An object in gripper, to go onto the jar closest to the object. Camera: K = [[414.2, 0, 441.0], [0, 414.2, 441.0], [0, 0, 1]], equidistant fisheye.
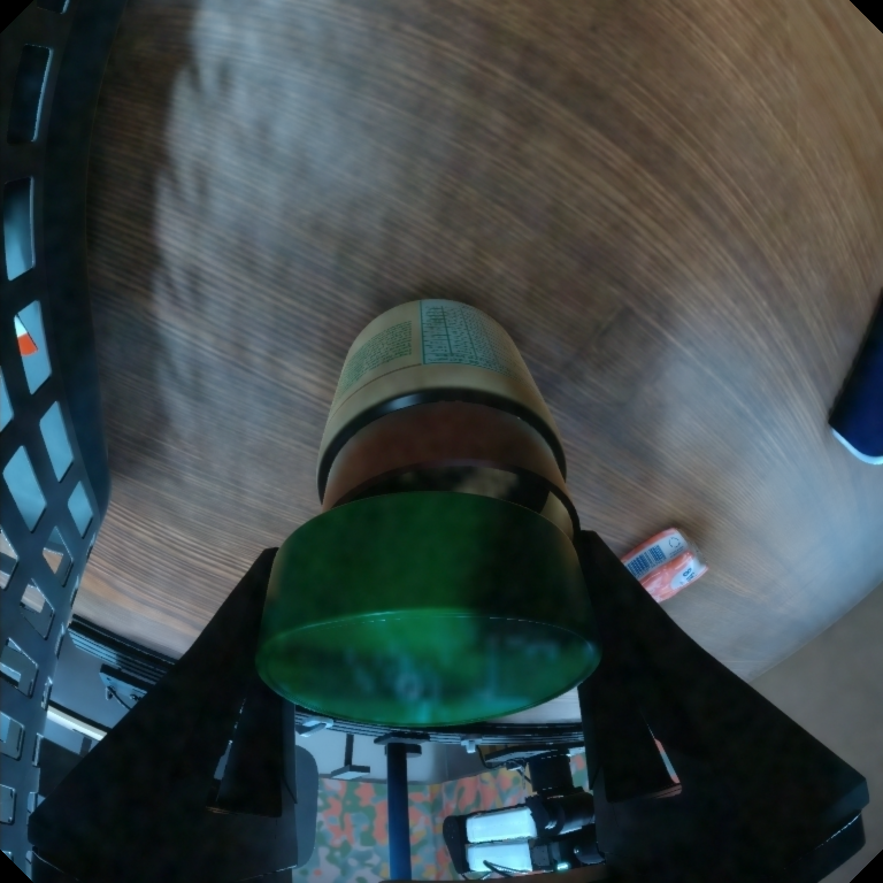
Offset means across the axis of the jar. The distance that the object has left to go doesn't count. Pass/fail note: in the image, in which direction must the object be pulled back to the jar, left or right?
Right
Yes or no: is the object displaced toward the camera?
No
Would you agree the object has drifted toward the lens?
No
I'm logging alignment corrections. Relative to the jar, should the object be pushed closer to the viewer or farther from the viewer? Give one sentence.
It should be pushed closer to the viewer.
